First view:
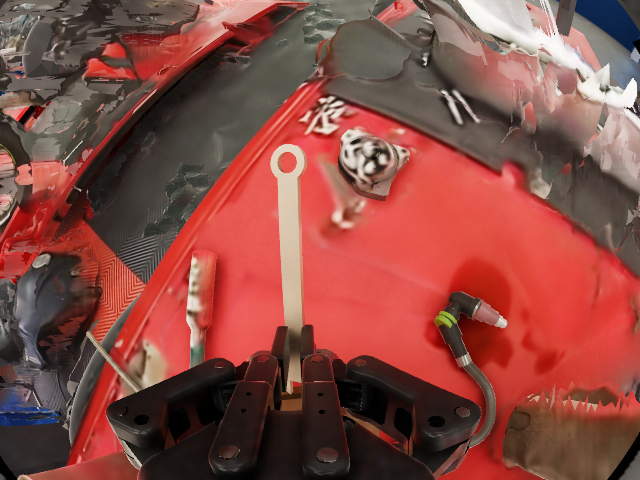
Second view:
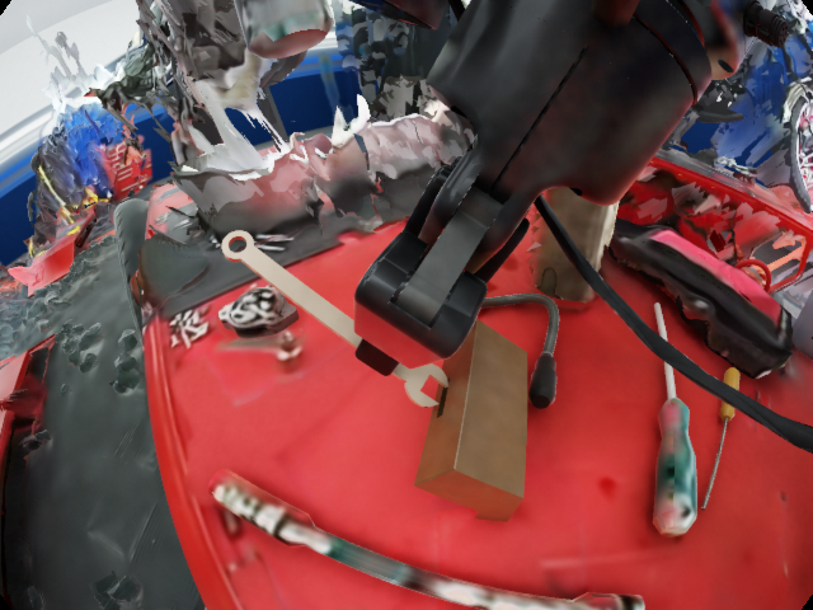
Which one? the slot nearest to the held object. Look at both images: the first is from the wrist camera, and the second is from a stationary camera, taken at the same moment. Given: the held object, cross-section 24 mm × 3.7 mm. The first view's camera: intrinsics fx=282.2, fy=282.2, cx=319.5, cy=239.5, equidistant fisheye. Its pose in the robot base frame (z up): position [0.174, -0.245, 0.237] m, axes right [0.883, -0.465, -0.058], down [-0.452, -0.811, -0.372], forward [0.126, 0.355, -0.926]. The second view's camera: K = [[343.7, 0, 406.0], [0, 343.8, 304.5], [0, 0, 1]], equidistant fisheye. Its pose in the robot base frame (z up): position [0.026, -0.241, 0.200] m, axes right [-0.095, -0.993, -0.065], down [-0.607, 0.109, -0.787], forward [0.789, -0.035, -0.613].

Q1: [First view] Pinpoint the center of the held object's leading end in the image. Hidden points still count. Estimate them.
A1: (299, 394)
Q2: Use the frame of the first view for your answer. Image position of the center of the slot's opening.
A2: (299, 395)
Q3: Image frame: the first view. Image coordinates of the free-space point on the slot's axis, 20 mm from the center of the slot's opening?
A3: (293, 373)
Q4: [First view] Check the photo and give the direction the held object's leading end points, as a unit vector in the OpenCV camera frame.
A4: [0.02, 0.98, 0.18]
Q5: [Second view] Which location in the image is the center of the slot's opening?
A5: (443, 397)
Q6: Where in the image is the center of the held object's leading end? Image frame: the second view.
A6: (442, 395)
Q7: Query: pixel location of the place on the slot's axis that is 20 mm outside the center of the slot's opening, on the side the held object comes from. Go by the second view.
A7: (413, 380)
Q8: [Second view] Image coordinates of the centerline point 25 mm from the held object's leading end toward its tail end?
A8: (405, 370)
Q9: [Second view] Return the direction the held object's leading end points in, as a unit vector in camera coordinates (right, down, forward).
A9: [0.81, 0.58, 0.03]
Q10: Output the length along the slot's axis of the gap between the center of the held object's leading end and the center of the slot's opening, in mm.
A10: 1.1
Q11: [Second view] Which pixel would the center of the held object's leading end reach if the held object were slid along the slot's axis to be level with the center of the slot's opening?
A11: (444, 396)
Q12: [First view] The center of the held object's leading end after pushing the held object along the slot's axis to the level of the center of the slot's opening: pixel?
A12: (300, 395)
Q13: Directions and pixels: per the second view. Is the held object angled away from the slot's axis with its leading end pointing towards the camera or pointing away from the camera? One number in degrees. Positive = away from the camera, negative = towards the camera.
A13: -7
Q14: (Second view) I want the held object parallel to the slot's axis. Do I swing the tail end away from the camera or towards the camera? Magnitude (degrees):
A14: 7° towards
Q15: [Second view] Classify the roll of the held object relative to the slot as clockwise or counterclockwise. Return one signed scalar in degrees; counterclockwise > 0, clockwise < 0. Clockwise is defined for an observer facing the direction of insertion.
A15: -21
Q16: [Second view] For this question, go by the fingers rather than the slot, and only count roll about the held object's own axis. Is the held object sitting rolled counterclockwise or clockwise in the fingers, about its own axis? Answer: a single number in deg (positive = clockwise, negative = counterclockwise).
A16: 22
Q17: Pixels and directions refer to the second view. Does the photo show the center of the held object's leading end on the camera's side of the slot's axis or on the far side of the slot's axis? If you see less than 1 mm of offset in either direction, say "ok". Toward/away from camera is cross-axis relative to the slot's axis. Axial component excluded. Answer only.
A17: ok
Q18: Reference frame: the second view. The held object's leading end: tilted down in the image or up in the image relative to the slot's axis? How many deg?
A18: 5° down
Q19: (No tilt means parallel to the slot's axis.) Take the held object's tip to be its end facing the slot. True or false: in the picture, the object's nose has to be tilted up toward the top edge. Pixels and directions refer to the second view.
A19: True
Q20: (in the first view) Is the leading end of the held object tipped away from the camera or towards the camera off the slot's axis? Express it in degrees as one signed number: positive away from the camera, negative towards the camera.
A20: 0
